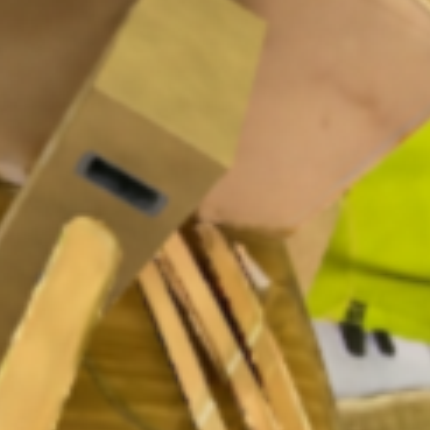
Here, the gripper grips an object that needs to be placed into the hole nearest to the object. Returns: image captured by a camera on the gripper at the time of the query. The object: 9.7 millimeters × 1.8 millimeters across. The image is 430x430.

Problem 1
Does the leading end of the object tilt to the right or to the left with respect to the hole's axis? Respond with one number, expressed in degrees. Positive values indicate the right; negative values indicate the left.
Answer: 1
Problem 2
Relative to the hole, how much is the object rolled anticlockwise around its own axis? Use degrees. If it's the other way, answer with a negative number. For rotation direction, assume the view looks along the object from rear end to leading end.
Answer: -9
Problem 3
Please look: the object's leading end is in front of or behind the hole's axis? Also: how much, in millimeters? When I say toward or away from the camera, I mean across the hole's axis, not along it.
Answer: 4 mm in front
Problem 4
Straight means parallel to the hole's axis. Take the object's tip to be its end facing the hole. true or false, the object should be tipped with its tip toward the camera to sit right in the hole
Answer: false
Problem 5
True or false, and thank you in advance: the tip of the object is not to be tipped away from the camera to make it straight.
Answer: False
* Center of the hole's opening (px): x=121, y=184
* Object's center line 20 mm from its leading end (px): x=58, y=325
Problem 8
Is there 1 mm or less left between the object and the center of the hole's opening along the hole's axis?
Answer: No
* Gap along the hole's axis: 16 mm
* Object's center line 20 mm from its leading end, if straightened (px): x=63, y=317
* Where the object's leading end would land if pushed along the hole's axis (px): x=126, y=164
